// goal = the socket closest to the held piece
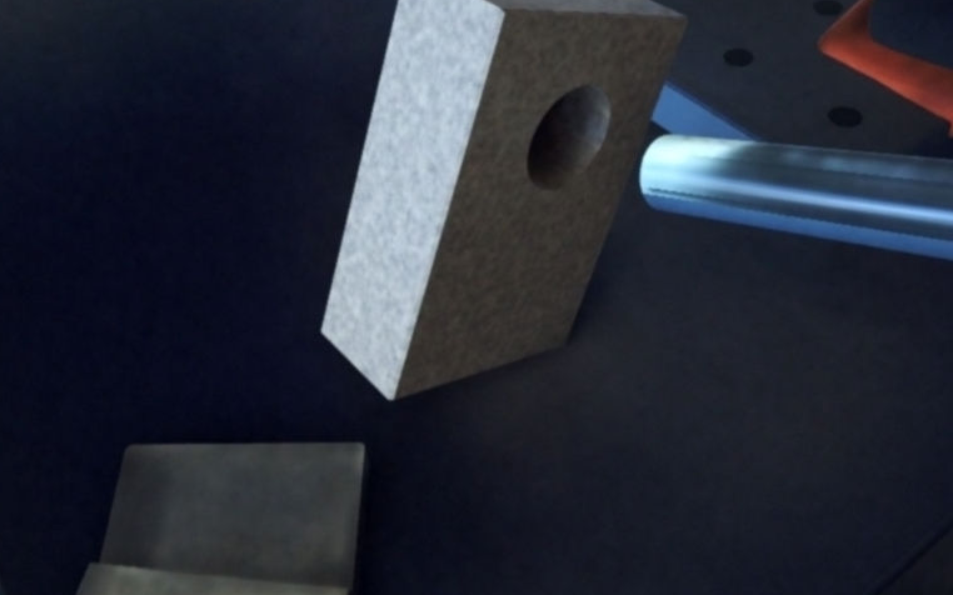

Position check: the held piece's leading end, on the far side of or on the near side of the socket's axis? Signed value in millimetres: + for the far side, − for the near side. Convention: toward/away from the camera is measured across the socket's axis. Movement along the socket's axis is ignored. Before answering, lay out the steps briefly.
Leading end at [663, 172], socket at [569, 138]
Gap along the axis ≈ 12.0 mm
Pushed straight in, it lands at [597, 133]
Its miss has a component of 20.4 px to the far side
Scale that way ≈ 4.01 px/mm
Offset = 20.4 / 4.01 = 5.1 mm
Answer: 5.1

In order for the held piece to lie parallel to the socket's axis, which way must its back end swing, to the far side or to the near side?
far side

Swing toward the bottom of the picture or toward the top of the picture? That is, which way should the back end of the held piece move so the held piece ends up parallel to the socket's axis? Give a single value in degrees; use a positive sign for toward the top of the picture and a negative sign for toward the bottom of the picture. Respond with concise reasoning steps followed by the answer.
Leading end at [663, 172]
30 mm back along its center line: [886, 201]
If it were straight, that would be at [867, 293]
The difference has a component of 86.7 px toward the top of the picture
At about 9.36 px/mm, that's 86.7 / 9.36 = 9.3 mm
Its back end leans asin(9.3 / 30) = 18° that way, so its leading end points toward the bottom of the picture
Answer: -18

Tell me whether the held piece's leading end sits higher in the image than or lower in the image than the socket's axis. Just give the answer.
higher

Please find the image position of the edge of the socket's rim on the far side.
[596, 154]

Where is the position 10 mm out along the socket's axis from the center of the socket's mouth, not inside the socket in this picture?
[624, 172]

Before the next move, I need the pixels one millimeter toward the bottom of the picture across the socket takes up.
7.5

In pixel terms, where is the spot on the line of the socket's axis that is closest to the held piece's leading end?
[635, 179]
